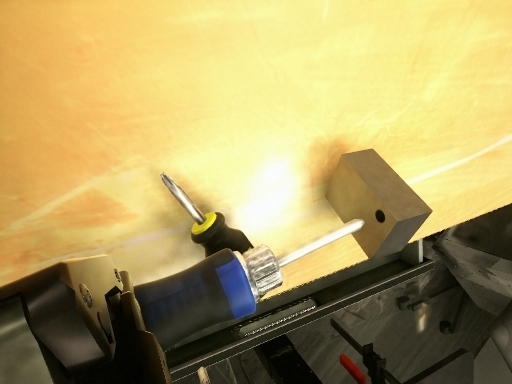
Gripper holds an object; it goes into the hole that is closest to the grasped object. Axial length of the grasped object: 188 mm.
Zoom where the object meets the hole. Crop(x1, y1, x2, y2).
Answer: crop(300, 180, 400, 280)
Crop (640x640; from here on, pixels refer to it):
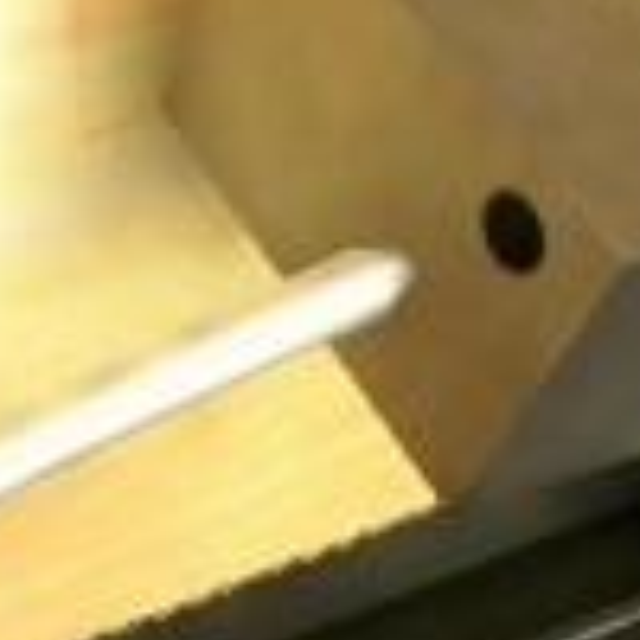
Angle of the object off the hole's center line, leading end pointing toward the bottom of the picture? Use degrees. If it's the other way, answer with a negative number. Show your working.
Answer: Leading end at (402, 266)
30 mm back along its center line: (117, 396)
If it were straight, that would be at (119, 346)
The difference has a component of 47.2 px toward the bottom of the picture
At about 11.83 px/mm, that's 47.2 / 11.83 = 4.0 mm
Its tail end leans asin(4.0 / 30) = 8° that way, so its leading end points toward the top of the picture
=> -8
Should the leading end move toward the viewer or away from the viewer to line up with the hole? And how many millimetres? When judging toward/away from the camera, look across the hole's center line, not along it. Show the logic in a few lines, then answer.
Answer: Leading end at (402, 266), hole at (512, 232)
Gap along the axis ≈ 10.0 mm
Pushed straight in, it lands at (490, 240)
Its miss has a component of 23.6 px away from the viewer
Scale that way ≈ 7.29 px/mm
Offset = 23.6 / 7.29 = 3.2 mm
=> 3.2 mm toward
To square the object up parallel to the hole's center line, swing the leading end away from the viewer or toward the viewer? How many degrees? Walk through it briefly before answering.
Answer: If it were straight, the object would be seen about 54° from end-on
It's seen about 62° from end-on
Its tail end leans 62 - 54 = 8° away from the viewer, so its leading end points toward the viewer
=> 8° away
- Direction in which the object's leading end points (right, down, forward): [0.90, -0.35, 0.24]
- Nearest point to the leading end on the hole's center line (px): (423, 258)
